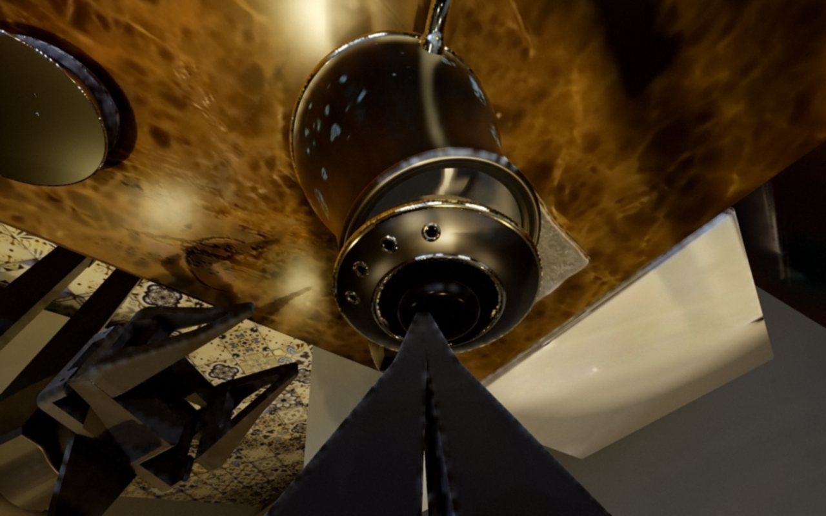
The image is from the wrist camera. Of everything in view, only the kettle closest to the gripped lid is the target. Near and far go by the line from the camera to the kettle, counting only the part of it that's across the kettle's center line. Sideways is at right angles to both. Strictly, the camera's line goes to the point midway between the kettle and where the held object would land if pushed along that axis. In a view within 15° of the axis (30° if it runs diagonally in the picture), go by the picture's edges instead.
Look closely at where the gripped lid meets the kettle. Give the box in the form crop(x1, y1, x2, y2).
crop(280, 80, 670, 470)
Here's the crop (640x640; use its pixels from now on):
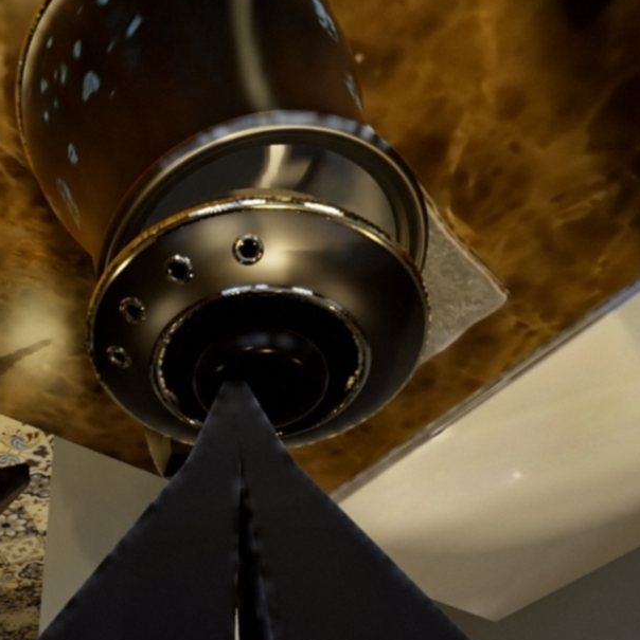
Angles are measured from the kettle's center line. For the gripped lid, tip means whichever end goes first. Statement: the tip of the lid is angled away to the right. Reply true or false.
true
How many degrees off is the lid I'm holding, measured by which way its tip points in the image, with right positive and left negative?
10.3°
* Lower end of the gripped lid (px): [253, 310]
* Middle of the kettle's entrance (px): [271, 287]
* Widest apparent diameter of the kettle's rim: 318 px
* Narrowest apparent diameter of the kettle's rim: 248 px
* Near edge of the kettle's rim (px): [213, 150]
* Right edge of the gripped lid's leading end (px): [389, 268]
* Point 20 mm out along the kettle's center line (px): [294, 335]
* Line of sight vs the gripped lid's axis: 40.3°
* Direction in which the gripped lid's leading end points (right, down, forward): [-0.01, -0.62, 0.79]
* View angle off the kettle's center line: 39.4°
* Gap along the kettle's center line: 7.7 mm
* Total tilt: 10.5°
